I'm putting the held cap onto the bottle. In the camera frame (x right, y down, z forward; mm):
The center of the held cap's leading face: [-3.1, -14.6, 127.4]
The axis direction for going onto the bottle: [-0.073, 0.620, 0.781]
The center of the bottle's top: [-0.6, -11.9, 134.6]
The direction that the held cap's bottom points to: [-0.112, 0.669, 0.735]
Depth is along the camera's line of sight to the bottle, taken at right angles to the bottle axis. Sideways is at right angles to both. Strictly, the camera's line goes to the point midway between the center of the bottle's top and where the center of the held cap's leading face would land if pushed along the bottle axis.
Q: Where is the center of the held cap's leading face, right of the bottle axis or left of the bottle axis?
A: left
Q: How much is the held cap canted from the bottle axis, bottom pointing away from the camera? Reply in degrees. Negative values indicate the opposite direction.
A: -3.9
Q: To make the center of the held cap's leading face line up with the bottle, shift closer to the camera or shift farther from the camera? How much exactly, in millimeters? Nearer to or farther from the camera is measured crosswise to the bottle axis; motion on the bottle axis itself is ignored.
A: 3 mm farther
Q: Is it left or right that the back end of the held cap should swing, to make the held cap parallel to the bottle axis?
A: left
